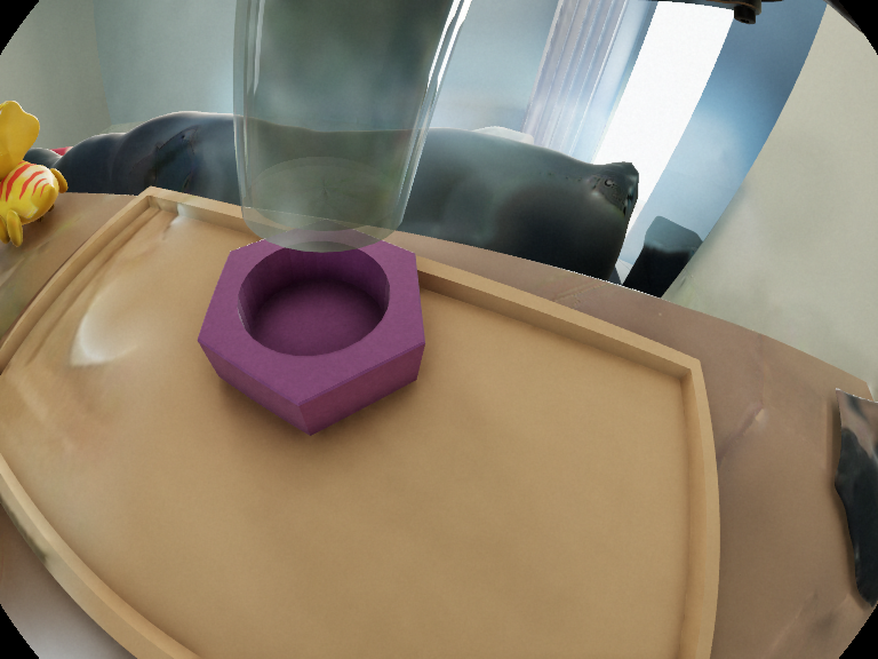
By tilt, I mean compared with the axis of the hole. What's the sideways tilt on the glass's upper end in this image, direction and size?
Right, 5.2°
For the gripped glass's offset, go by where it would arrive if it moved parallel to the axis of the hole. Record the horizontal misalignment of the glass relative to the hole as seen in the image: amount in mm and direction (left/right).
7 mm right
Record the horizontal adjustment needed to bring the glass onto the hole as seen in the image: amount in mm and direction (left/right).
7 mm left
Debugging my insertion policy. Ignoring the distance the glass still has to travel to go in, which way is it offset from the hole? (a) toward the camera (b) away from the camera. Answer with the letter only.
b
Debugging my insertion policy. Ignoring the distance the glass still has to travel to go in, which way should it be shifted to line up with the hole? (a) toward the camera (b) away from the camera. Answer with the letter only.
a
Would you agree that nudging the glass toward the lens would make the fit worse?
No
